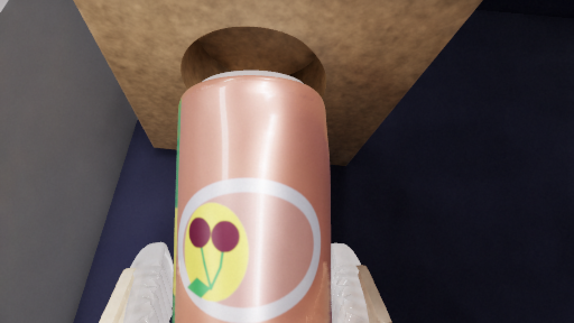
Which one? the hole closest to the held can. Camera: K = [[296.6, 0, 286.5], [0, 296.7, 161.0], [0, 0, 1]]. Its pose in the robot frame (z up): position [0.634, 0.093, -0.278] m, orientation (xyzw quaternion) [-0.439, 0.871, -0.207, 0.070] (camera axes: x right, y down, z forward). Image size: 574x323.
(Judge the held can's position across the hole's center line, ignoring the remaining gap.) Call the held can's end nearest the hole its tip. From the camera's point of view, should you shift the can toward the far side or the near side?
The far side

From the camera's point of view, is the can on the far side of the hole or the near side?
The near side

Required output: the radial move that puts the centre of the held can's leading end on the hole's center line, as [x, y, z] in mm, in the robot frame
[0.5, 0.6, -4.6]

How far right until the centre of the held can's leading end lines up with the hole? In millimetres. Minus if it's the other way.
-0.3

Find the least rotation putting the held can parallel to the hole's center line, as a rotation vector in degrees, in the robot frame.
[11, 14, -4]

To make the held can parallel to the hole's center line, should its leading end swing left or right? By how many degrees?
5° right

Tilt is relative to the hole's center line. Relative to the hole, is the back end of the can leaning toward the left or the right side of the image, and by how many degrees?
Toward the right side, 5 degrees

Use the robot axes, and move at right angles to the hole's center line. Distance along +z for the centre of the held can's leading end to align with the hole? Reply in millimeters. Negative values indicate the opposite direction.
-4.6

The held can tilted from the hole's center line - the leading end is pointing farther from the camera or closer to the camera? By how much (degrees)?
17° closer

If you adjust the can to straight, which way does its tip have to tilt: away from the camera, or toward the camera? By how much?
Away from the camera, 17 degrees

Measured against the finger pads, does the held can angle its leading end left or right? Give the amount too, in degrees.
1° left

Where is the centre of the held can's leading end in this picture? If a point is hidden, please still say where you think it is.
[254, 93]

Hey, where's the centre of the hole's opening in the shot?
[255, 84]

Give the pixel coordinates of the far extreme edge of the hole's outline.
[251, 123]

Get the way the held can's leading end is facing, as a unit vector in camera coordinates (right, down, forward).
[-0.01, -0.99, 0.13]

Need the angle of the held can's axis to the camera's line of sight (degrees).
70

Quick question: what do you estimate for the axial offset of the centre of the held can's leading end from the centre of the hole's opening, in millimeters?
8.7

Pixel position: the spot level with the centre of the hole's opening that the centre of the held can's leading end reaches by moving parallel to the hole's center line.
[256, 78]

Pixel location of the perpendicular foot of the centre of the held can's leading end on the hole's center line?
[253, 99]
